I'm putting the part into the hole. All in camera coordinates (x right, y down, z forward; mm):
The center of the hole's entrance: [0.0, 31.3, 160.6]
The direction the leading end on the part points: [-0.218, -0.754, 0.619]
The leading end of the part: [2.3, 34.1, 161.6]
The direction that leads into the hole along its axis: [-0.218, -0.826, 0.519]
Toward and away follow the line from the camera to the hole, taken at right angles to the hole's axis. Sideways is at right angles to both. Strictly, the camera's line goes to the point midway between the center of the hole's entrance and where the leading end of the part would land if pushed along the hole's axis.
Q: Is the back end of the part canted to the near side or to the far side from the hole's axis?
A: near side
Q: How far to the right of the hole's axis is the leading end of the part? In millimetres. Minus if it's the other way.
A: 1.6
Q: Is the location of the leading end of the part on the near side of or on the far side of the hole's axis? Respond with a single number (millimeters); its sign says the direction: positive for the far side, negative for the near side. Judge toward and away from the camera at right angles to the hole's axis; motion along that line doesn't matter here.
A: 2.5
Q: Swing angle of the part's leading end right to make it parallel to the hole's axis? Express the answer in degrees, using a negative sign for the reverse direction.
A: 1
